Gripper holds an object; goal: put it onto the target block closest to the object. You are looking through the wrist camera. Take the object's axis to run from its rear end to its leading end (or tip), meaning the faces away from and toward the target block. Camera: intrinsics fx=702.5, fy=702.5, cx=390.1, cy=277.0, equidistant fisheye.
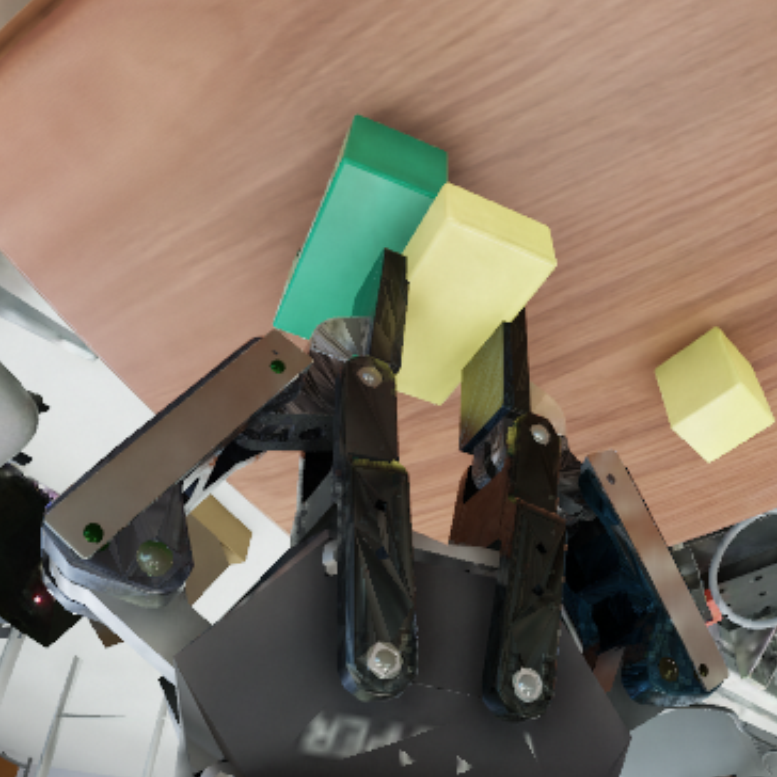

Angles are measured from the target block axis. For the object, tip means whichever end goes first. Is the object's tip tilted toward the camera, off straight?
Yes.
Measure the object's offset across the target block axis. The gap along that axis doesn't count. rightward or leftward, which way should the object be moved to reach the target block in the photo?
leftward
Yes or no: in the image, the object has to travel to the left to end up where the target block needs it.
Yes
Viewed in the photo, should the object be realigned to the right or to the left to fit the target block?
Left
